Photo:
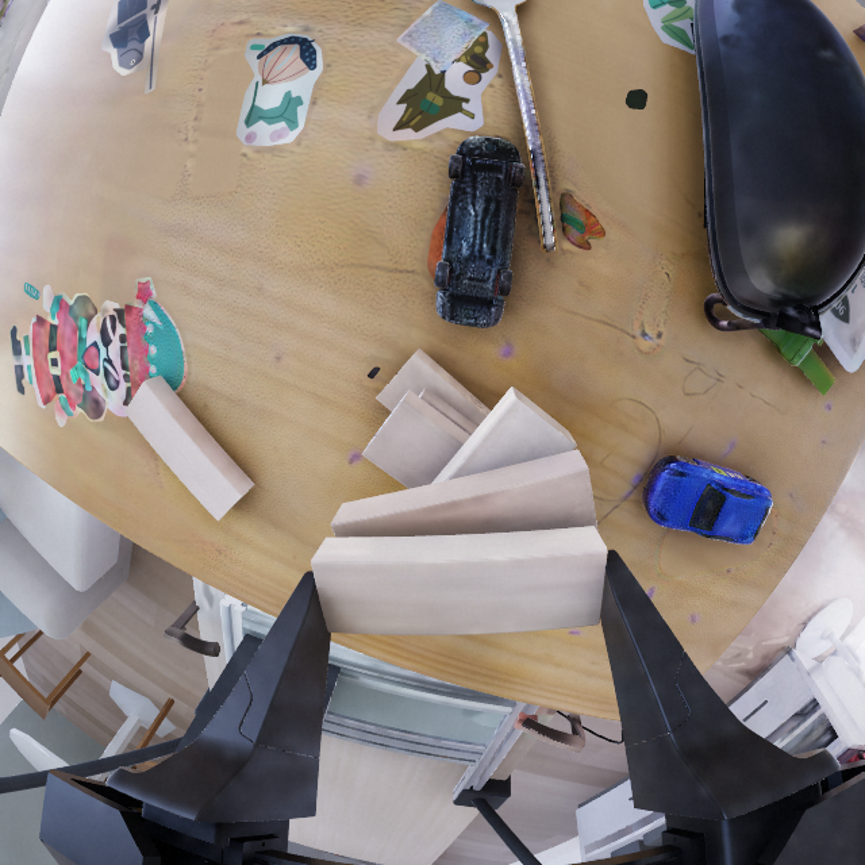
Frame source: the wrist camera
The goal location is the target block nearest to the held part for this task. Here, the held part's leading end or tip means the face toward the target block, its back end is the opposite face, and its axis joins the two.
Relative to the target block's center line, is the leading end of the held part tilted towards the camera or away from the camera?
away

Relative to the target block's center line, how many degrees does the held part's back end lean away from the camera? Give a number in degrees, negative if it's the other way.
-4

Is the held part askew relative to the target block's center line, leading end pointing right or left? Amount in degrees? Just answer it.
1 deg left

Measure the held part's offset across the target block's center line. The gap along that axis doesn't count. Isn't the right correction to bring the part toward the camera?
Yes

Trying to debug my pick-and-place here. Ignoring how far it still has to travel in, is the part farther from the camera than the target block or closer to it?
Farther

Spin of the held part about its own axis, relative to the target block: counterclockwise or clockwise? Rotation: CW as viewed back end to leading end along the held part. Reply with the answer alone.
clockwise

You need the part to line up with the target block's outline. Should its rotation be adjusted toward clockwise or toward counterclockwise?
It should be adjusted toward counterclockwise.

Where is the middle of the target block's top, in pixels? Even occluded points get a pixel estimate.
(464, 536)

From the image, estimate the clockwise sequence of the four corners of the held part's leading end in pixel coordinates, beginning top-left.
(326, 536), (594, 524), (588, 597), (340, 605)

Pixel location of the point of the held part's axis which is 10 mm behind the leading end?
(459, 591)

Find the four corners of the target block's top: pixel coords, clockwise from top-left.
(328, 523), (589, 465), (600, 542), (357, 589)

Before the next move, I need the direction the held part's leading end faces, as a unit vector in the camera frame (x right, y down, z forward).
[0.08, -0.24, 0.97]

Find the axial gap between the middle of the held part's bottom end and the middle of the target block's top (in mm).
5.1

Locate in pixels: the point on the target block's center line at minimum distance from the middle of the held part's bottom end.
(463, 545)

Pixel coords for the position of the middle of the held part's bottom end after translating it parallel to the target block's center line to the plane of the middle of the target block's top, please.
(461, 561)

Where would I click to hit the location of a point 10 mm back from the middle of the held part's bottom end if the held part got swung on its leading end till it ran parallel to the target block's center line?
(459, 593)
